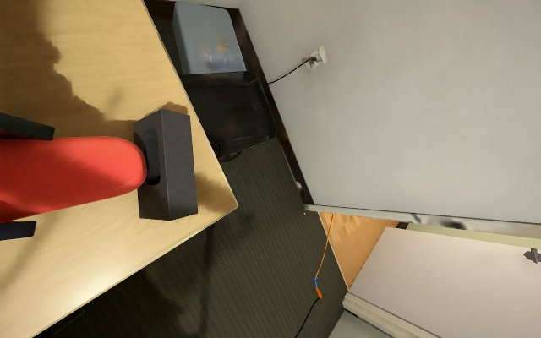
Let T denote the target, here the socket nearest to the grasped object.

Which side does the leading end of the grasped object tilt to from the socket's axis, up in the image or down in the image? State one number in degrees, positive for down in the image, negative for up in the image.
-10
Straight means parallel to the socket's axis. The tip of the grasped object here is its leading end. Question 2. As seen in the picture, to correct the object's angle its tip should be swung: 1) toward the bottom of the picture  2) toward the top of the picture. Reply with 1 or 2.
1
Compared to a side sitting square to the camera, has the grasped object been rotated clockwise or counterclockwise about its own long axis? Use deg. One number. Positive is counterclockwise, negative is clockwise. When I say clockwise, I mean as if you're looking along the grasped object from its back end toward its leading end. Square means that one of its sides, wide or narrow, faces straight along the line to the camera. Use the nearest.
+9
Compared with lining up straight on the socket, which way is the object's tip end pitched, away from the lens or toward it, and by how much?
Toward the lens, 32°
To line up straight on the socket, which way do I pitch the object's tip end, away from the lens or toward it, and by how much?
Away from the lens, 32°
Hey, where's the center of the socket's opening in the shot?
(151, 156)
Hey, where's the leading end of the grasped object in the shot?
(144, 162)
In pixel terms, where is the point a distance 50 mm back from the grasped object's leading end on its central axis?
(32, 177)
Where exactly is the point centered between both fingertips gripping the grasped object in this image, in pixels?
(36, 180)
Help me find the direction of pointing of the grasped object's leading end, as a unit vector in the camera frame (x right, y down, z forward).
[0.88, -0.17, 0.44]
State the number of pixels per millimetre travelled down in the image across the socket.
1.5
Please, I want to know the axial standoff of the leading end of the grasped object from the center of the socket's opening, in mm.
5 mm
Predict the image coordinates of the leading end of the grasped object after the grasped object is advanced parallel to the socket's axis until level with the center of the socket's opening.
(152, 162)
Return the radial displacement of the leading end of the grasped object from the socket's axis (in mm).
4 mm
